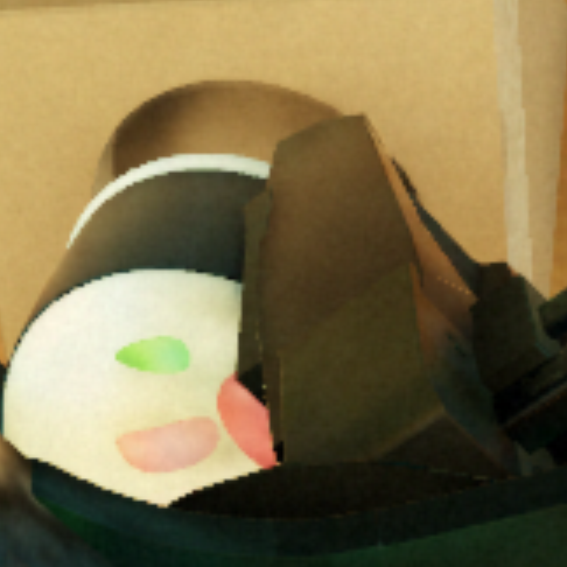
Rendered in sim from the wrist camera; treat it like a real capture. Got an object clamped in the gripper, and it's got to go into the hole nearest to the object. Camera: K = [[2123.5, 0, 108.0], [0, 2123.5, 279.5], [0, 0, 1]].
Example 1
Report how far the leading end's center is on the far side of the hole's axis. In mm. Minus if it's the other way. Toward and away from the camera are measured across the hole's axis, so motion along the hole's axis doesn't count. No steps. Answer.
0

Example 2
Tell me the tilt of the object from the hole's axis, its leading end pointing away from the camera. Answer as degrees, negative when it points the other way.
+5
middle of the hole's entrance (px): (257, 236)
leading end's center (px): (233, 308)
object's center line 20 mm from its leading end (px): (205, 407)
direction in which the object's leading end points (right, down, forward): [0.17, -0.42, 0.89]
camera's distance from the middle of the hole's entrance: 21.6 cm
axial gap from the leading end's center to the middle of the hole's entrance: 14 mm
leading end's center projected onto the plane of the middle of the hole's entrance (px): (256, 238)
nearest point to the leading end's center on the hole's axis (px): (234, 306)
